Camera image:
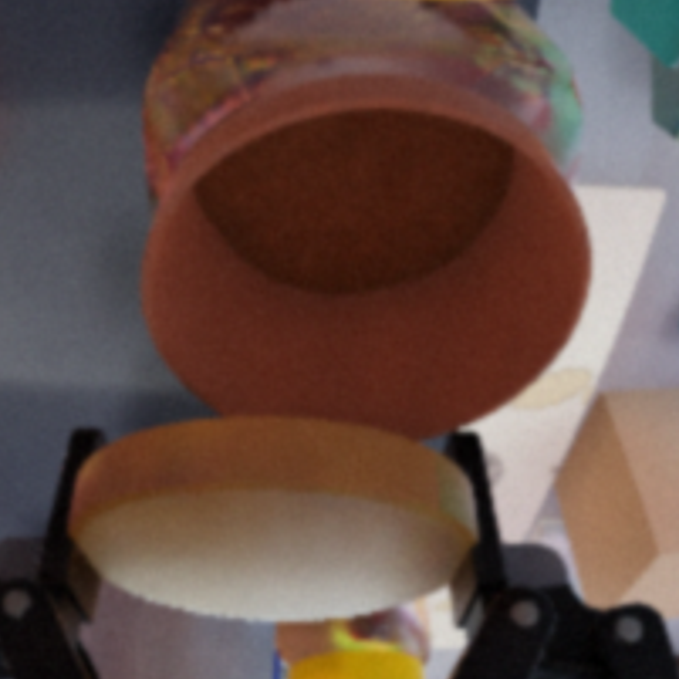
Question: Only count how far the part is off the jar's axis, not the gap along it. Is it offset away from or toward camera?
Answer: Away

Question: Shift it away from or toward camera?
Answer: Toward

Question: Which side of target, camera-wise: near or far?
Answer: Far.

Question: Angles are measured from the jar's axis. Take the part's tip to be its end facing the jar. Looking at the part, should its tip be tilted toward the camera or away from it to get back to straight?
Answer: away

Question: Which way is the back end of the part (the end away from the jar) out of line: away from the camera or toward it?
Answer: Away from the camera

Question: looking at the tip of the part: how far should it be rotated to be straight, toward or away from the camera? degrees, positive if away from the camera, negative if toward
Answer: +8°

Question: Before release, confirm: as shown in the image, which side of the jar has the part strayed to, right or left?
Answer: Left
